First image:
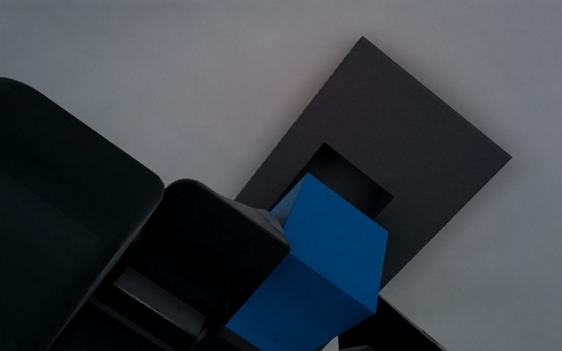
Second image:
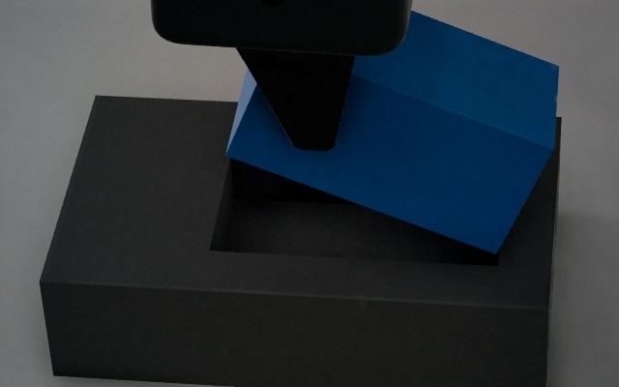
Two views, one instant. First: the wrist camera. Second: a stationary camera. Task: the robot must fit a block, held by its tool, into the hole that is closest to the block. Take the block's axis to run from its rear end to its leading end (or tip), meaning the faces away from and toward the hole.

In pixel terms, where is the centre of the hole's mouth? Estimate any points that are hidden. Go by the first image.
[304, 232]

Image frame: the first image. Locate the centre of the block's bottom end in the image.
[292, 251]

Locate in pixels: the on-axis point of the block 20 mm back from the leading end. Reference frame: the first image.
[279, 285]

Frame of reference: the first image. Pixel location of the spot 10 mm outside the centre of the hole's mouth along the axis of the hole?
[303, 241]

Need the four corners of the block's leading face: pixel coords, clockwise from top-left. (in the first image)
[308, 171], [388, 231], [281, 311], [217, 267]

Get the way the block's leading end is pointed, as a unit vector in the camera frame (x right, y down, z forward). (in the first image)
[0.29, -0.56, 0.78]

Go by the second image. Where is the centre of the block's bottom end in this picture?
[368, 163]

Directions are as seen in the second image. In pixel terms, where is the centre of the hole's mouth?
[360, 210]

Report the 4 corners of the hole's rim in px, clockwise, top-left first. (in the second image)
[230, 157], [507, 170], [498, 266], [209, 250]

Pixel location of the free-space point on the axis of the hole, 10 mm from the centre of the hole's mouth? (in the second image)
[359, 183]

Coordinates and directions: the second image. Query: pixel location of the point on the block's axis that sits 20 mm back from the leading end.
[394, 110]

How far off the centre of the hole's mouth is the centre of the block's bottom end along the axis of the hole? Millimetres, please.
20 mm

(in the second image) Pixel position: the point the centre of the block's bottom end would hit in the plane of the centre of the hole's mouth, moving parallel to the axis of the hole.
[370, 215]

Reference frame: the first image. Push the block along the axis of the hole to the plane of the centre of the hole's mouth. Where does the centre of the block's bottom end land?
[297, 234]

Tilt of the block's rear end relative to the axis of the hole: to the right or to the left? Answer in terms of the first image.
left

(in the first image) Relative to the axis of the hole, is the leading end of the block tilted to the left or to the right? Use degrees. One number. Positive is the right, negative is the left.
+6.3

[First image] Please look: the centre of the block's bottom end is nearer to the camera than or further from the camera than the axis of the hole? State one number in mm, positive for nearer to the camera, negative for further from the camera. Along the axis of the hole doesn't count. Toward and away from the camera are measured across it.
-2

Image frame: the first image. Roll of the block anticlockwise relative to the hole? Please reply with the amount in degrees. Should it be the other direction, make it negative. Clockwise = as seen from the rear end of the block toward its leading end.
-0.3

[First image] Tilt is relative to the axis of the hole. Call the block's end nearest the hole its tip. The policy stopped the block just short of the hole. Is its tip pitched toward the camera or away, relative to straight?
Its tip is pitched toward the camera.

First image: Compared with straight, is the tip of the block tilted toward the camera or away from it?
The tip is tilted 21.4° toward the camera.

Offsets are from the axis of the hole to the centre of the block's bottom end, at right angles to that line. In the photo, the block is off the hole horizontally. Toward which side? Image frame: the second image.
The right side

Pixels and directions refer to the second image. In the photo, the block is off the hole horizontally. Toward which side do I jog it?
The left side
